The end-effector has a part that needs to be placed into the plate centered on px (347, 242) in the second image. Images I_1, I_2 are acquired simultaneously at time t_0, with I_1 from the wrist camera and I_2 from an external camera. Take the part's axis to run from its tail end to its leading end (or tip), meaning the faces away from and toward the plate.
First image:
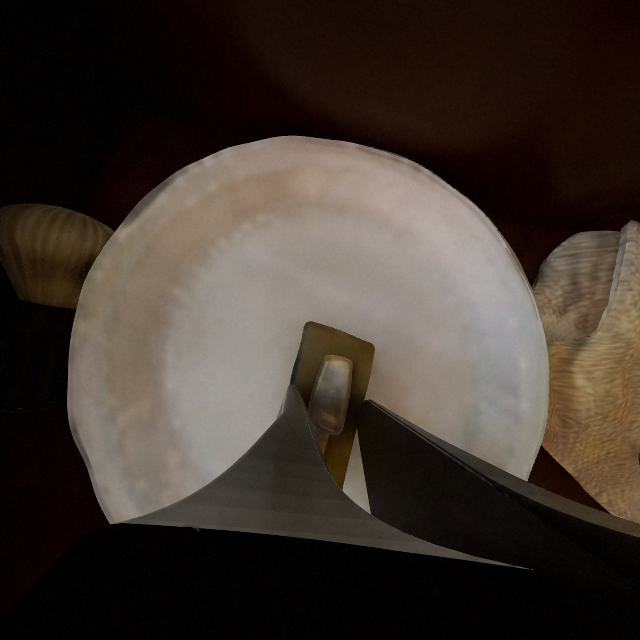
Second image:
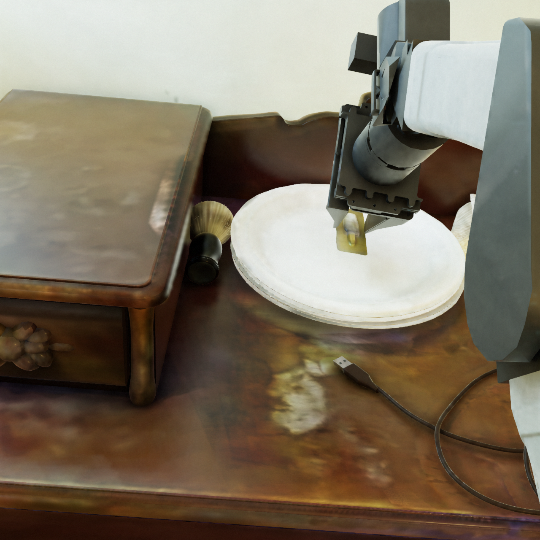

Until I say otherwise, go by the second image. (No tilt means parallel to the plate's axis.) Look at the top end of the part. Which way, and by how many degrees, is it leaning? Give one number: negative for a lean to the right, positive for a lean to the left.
-8°
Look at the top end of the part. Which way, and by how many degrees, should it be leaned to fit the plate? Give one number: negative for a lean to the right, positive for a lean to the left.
+8°
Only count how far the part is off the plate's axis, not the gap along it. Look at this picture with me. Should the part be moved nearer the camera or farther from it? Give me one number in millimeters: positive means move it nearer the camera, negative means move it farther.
-18 mm
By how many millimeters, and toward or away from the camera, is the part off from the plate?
18 mm toward the camera.
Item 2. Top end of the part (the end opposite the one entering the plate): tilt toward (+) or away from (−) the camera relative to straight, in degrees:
7°
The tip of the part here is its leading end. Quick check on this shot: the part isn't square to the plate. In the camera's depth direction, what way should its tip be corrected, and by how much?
Toward the camera, 7°
